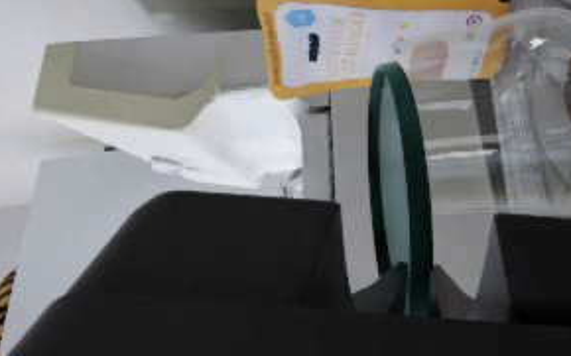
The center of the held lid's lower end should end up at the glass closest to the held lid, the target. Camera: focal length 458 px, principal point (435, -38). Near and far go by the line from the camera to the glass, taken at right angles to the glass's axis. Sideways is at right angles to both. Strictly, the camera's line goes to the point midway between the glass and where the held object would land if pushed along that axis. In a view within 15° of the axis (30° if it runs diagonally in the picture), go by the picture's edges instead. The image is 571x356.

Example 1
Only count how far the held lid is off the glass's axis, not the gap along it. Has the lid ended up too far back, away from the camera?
No
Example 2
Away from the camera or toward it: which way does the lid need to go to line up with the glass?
away
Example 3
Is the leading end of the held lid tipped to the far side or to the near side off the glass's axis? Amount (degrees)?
far side, 1°
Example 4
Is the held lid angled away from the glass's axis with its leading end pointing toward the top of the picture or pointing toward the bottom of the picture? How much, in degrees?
down, 1°
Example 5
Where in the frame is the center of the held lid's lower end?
(400, 183)
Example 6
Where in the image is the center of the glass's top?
(398, 124)
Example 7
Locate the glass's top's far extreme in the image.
(387, 129)
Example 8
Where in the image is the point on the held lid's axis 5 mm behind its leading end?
(387, 184)
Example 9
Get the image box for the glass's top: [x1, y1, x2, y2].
[385, 41, 417, 216]
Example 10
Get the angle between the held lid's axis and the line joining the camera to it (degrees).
80°
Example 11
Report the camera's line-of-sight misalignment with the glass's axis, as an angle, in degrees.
80°
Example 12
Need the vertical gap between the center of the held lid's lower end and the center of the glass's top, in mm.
4.0 mm
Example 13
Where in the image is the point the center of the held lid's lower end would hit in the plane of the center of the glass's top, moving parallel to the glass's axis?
(411, 181)
